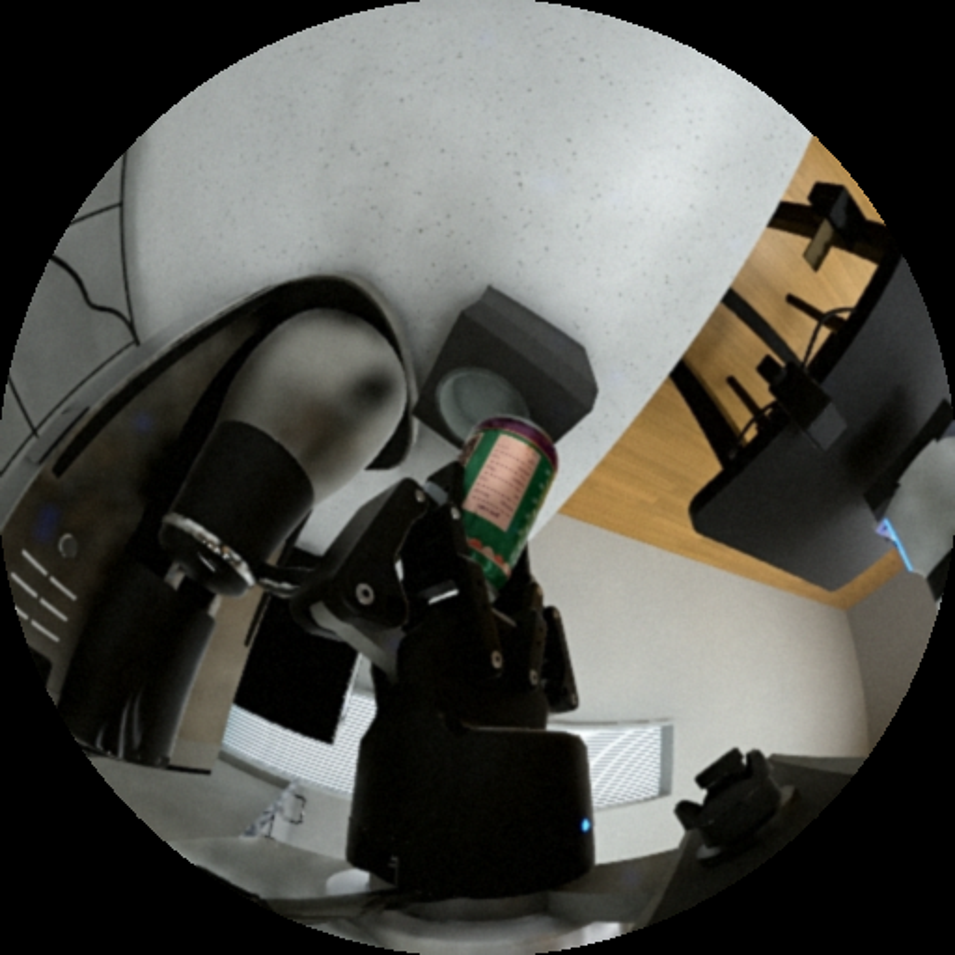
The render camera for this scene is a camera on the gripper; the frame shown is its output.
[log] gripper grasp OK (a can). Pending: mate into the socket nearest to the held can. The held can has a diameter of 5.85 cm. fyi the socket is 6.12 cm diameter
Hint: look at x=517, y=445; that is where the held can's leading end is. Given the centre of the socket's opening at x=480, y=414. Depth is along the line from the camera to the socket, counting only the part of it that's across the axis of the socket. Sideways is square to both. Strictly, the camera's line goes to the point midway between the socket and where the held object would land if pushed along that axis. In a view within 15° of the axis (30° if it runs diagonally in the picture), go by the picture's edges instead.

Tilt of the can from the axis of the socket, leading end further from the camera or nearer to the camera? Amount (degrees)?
Nearer, 7°

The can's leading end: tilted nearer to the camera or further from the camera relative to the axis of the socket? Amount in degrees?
Nearer, 7°

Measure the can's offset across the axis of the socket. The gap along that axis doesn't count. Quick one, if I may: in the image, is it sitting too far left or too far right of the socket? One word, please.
right

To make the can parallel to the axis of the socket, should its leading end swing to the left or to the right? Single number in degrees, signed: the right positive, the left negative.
3

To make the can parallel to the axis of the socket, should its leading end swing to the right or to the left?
Right
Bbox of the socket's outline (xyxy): [439, 372, 525, 450]
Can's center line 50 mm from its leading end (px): x=484, y=510
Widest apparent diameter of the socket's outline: 94 px
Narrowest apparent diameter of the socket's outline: 69 px
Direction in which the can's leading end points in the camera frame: [0.42, -0.75, 0.51]
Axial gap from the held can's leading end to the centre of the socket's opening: 10.2 mm
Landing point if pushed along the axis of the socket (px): x=522, y=436
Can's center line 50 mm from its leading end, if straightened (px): x=484, y=503
